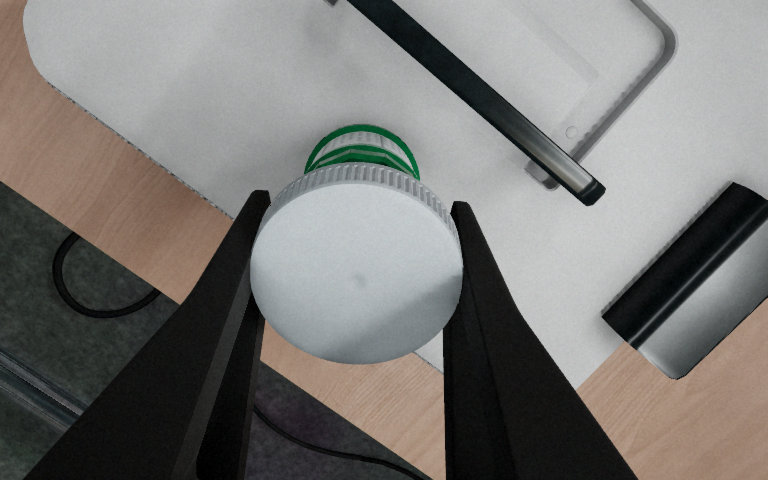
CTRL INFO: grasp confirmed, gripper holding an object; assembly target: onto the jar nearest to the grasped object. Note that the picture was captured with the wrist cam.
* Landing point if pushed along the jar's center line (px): (360, 211)
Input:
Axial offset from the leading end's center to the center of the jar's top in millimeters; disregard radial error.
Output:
Unclear from nearly end-on: about 36 to 53 mm. A side view would help.
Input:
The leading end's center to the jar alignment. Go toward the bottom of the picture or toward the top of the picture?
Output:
Down
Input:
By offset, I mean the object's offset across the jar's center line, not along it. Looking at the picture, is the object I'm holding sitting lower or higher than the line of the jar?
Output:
higher
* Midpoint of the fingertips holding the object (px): (361, 210)
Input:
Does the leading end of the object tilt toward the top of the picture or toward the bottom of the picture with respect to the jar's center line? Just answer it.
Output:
Up
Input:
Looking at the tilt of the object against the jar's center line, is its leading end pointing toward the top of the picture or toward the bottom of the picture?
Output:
Up
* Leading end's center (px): (358, 257)
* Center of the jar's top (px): (360, 219)
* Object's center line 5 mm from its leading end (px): (357, 270)
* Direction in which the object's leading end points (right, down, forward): [0.01, -0.48, 0.88]
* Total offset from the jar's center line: 2.3 mm
